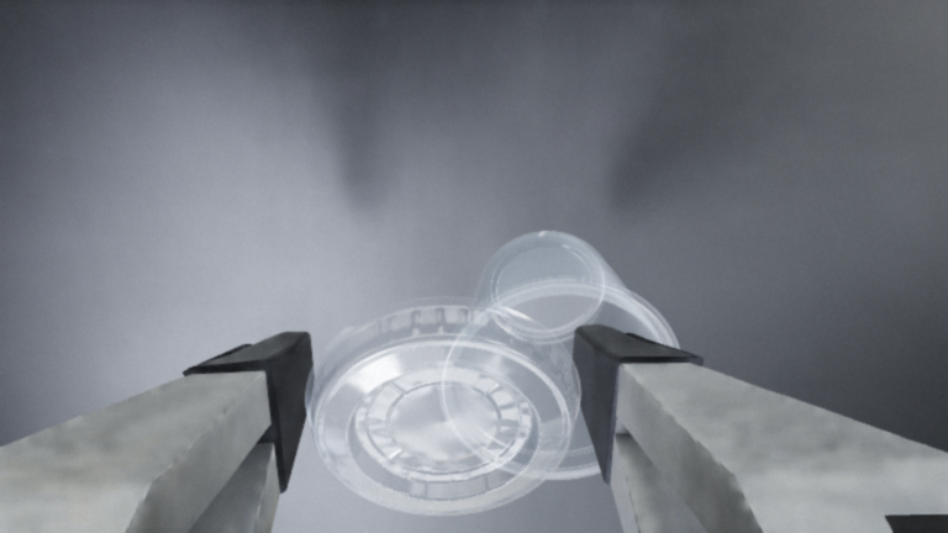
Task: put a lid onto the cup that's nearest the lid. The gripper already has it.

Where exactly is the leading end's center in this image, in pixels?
(443, 403)

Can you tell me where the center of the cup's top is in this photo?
(560, 387)

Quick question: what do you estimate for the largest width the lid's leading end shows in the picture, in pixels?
275

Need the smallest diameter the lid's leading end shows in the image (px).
195

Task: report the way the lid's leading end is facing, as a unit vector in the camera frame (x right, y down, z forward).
[-0.04, -0.61, 0.79]

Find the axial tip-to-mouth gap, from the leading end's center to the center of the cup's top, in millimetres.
4.4

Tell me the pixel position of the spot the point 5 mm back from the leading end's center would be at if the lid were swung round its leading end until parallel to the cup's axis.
(443, 421)

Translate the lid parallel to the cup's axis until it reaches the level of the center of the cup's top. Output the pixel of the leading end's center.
(444, 387)

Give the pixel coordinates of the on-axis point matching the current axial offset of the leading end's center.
(563, 403)

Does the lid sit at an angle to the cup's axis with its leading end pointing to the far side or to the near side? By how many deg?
9 degrees to the near side

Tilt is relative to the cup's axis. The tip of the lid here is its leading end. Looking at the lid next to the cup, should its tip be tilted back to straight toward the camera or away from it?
Its tip should be tilted back away from the camera.

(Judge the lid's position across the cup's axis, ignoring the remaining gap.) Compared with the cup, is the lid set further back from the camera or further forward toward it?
Further forward

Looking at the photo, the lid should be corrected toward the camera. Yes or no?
No
